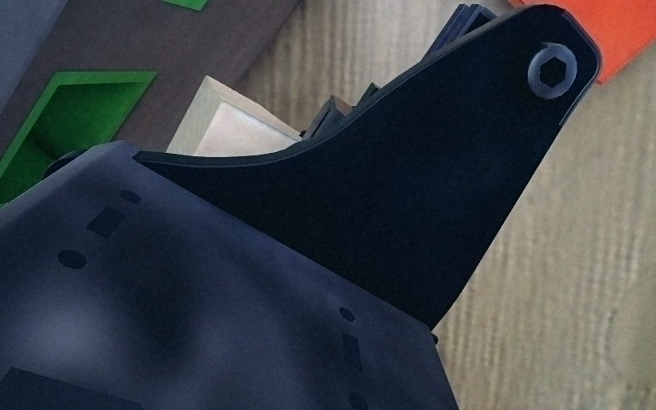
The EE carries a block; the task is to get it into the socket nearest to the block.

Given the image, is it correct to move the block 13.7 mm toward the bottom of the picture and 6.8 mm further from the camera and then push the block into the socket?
No. Swing the block's back end 18° toward the bottom of the picture and 24° nearer to the camera, pivoting on its leading end. Turn it 9° anticlockwise, as seen from its back end. Then make that move, and push it straight in.
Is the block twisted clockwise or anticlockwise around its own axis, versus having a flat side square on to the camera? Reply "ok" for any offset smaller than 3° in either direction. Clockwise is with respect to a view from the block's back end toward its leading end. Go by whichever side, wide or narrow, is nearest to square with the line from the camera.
Anticlockwise
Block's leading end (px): [179, 149]
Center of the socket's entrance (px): [69, 140]
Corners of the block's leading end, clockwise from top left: [205, 74], [224, 98], [148, 239], [146, 188]
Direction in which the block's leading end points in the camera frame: [-0.80, -0.39, -0.46]
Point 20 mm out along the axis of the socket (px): [140, 201]
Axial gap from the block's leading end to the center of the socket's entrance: 20.1 mm
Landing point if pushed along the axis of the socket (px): [105, 85]
